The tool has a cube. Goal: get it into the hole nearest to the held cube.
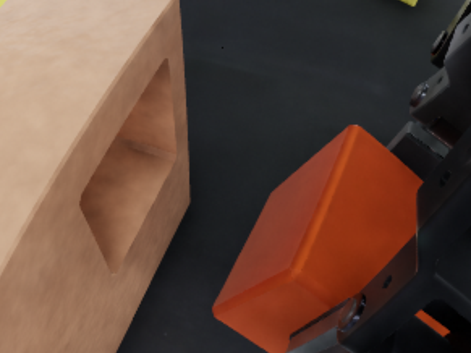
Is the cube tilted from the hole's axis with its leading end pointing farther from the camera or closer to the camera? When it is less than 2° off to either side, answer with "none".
closer

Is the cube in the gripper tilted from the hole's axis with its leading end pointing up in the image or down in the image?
up
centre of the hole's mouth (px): (138, 173)
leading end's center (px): (278, 221)
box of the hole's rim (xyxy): [77, 53, 177, 279]
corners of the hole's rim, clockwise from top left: (167, 53), (177, 157), (113, 279), (77, 201)
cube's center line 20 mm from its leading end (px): (335, 263)
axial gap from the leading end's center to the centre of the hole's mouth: 41.3 mm
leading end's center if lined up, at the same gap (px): (276, 226)
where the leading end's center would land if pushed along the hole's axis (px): (138, 168)
